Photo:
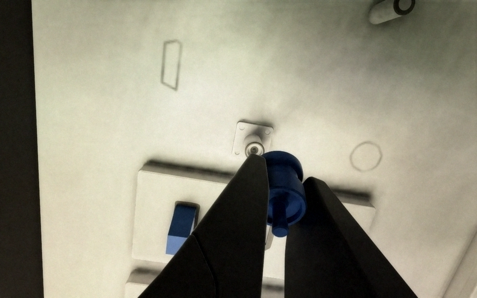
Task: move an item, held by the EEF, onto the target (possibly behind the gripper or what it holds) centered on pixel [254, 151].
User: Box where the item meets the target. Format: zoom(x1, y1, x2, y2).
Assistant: zoom(200, 90, 370, 260)
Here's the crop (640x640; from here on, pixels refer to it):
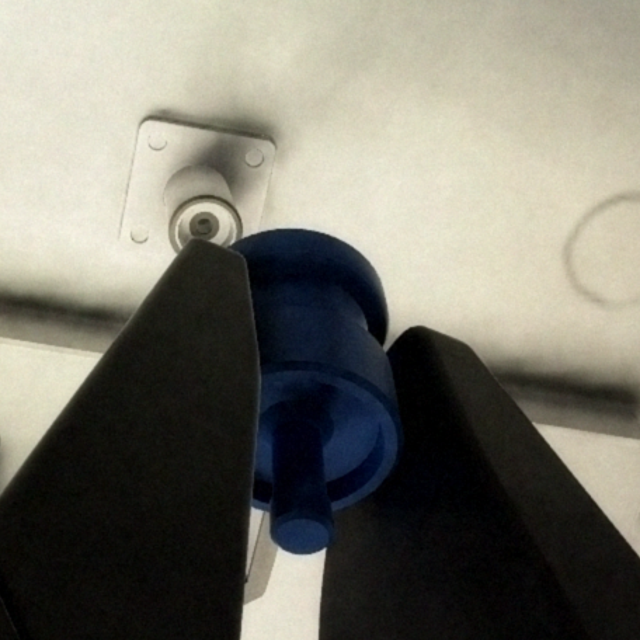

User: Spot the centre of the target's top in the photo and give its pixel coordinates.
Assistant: (205, 232)

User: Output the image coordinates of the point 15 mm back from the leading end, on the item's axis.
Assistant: (296, 445)

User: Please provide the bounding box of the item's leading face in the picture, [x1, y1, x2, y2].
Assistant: [193, 225, 384, 377]

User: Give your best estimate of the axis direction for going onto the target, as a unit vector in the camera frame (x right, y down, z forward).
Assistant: [-0.02, -0.29, 0.96]

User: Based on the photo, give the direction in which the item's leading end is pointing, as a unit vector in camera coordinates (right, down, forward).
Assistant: [0.09, -0.52, 0.85]

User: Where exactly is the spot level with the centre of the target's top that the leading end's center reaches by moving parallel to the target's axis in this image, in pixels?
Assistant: (238, 189)

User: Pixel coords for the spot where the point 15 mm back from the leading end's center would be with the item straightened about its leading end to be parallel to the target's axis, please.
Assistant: (326, 395)

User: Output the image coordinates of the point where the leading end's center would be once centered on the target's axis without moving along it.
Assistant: (240, 363)

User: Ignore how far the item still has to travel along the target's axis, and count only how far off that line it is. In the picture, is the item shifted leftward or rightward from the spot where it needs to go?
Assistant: It's shifted rightward.

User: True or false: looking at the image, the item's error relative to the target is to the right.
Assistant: True

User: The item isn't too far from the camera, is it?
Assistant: No, it isn't.

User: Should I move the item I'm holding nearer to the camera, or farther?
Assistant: I should move it farther.

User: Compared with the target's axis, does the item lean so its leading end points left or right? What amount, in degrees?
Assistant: 11 deg right

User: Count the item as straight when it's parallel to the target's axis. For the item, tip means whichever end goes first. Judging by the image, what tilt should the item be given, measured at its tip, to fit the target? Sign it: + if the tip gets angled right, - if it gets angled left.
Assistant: -11°

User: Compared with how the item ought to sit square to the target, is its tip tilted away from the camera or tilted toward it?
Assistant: Toward it
